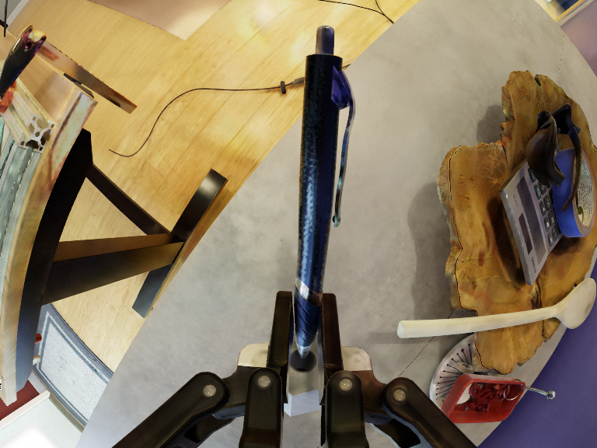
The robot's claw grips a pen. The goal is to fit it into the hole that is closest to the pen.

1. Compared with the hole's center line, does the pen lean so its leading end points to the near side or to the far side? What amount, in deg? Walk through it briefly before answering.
If it were straight, the pen would be seen about 27° from end-on
It's seen about 35° from end-on
Its rear end leans 35 - 27 = 8° to the far side, so its leading end points to the near side
Answer: 8° to the near side
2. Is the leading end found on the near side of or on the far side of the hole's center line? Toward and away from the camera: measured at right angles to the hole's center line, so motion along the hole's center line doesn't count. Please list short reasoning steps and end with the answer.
Leading end at [303, 356], hole at [302, 360]
Gap along the axis ≈ 1.5 mm
Pushed straight in, it lands at [303, 357]
Its miss has a component of 2.6 px to the far side
Scale that way ≈ 1.61 px/mm
Offset = 2.6 / 1.61 = 1.6 mm
Answer: far side
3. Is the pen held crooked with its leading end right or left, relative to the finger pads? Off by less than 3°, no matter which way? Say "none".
none
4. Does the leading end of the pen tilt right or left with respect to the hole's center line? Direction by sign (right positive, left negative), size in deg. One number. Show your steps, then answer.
Leading end at [303, 356]
50 mm back along its center line: [309, 287]
If it were straight, that would be at [310, 298]
The difference has a component of 2.6 px left
At about 2.51 px/mm, that's 2.6 / 2.51 = 1.0 mm
Its rear end leans asin(1.0 / 50) = 1° that way, so its leading end points right
Answer: 1
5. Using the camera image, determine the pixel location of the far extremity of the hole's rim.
[303, 349]
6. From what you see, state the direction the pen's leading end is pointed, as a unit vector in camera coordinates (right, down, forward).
[-0.04, 0.89, 0.45]
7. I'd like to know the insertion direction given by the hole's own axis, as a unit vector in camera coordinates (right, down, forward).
[-0.04, 0.83, 0.56]
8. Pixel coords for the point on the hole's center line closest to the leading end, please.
[302, 359]
